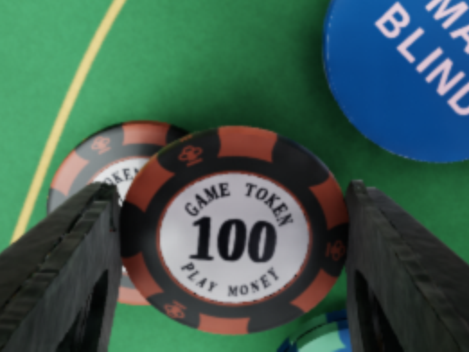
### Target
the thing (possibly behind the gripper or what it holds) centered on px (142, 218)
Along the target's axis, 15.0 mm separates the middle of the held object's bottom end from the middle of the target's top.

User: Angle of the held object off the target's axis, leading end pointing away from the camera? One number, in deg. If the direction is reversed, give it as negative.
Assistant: -6
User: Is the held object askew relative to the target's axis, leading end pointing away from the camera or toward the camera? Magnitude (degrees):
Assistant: toward, 6°
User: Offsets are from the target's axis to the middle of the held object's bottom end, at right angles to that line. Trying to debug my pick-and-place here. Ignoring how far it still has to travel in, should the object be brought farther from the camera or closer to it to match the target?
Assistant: Farther
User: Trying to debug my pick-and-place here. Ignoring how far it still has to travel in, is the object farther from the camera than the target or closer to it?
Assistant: Closer
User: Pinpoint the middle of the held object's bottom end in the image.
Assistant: x=234, y=228
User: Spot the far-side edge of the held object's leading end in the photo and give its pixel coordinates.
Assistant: x=213, y=320
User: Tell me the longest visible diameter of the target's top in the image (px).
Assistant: 195 px
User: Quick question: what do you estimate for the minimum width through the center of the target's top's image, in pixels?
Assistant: 181 px
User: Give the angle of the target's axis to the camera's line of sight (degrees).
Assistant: 31°
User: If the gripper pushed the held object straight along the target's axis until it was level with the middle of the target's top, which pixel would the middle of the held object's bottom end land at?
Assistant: x=235, y=187
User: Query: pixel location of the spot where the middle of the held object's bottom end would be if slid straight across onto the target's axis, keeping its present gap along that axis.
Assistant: x=125, y=263
